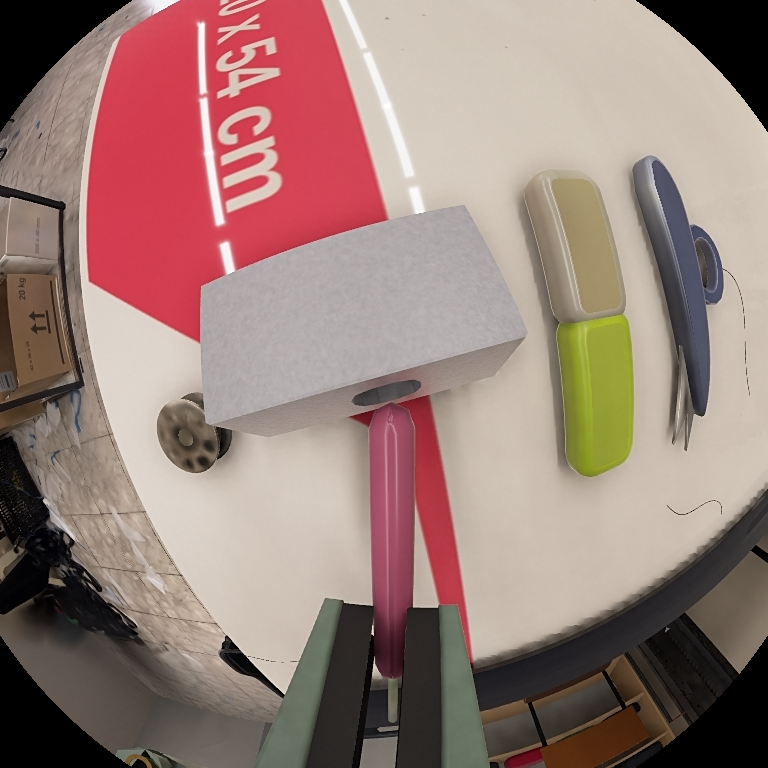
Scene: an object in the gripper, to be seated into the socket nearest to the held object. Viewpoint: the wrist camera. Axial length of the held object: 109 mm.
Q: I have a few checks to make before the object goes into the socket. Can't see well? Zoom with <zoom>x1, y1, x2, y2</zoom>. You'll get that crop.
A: <zoom>280, 320, 490, 530</zoom>
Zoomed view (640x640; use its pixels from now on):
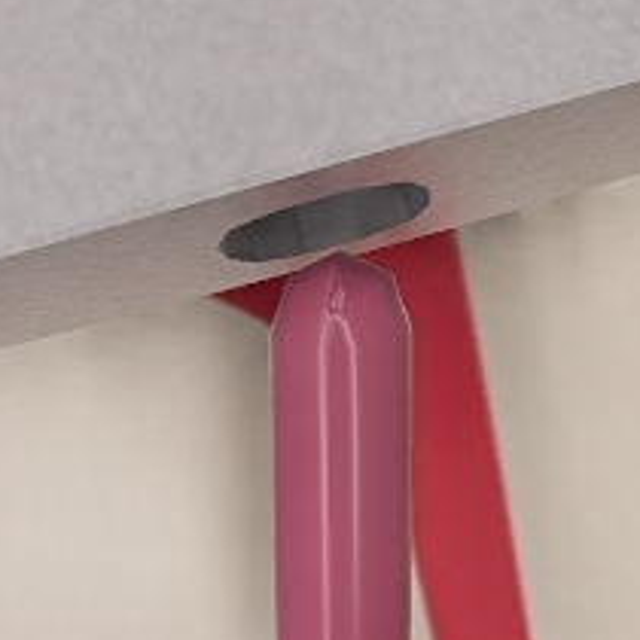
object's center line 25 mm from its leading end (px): [343, 589]
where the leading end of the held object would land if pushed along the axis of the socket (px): [333, 223]
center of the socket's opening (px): [326, 225]
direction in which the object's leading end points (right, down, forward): [-0.01, -1.00, 0.04]
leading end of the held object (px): [340, 250]

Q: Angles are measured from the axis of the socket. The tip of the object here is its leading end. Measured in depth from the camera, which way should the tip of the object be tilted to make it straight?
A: Away from the camera

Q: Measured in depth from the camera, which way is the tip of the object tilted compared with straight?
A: Toward the camera
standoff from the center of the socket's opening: 0.0020 m

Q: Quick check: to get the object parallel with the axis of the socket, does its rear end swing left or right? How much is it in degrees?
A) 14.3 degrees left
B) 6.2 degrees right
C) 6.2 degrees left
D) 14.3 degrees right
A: D

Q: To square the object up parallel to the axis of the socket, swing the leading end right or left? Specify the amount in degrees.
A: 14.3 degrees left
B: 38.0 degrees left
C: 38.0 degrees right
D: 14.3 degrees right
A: A
